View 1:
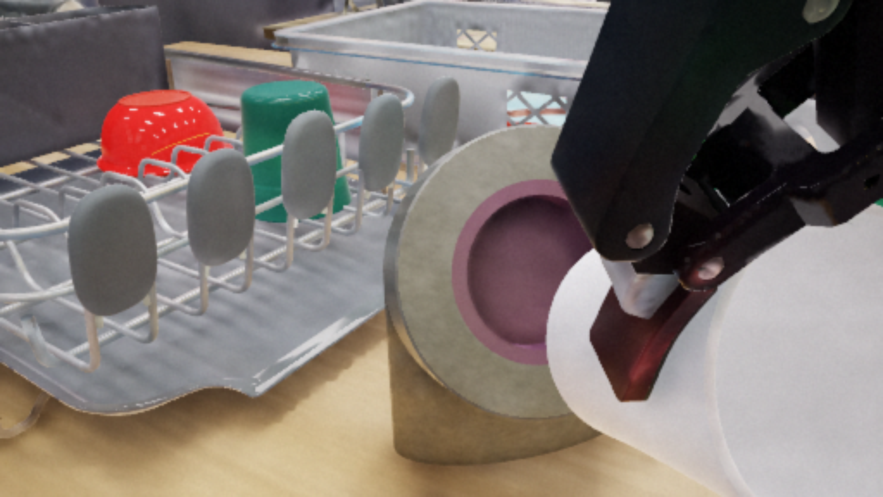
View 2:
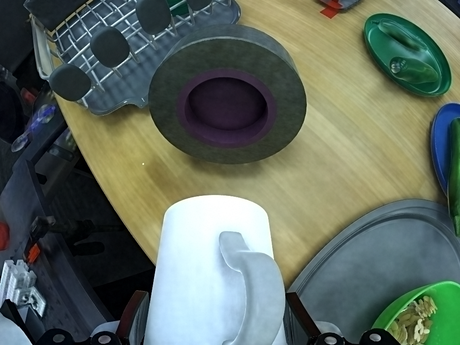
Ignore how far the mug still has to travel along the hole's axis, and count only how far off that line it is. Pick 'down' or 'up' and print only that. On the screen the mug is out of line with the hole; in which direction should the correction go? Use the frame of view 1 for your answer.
up
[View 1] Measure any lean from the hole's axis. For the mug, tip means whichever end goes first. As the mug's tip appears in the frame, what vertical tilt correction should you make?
Tip tilted up
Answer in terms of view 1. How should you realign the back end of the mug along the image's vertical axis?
Tilt it down
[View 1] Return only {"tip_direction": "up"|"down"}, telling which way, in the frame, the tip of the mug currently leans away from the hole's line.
{"tip_direction": "down"}
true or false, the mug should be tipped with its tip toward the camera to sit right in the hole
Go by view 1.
false
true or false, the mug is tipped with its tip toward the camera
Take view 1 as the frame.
true
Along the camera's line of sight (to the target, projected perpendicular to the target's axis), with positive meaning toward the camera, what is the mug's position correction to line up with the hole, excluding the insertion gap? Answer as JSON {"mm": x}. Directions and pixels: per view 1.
{"mm": 3.3}
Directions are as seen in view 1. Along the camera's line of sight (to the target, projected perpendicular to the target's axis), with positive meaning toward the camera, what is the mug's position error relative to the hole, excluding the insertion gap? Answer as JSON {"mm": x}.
{"mm": -3.3}
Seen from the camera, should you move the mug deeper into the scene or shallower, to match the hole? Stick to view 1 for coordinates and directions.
Shallower
